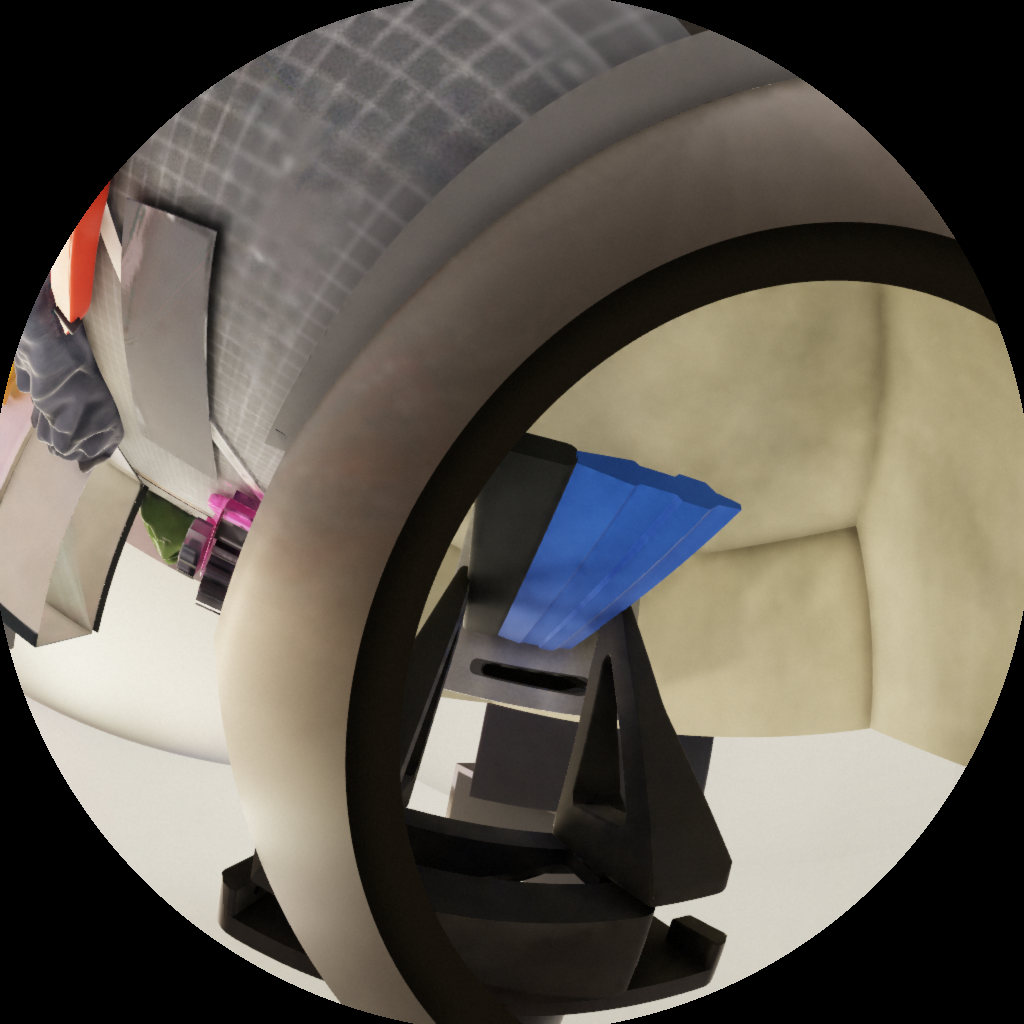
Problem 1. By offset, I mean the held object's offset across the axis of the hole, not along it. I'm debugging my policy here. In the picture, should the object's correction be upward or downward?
Downward

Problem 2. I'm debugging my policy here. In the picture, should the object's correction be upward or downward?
Downward

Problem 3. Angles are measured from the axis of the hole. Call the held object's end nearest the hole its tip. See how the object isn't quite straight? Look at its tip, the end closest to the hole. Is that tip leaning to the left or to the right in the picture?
Left

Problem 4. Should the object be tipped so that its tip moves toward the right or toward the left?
Its tip should move toward the right.

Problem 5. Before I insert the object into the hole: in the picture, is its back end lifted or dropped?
Lifted

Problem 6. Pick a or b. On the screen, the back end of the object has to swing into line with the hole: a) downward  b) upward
a

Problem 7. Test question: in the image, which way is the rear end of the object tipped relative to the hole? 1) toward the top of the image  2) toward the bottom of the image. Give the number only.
1

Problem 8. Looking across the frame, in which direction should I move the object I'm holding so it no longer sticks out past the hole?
To the right.

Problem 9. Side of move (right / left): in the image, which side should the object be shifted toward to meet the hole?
Right
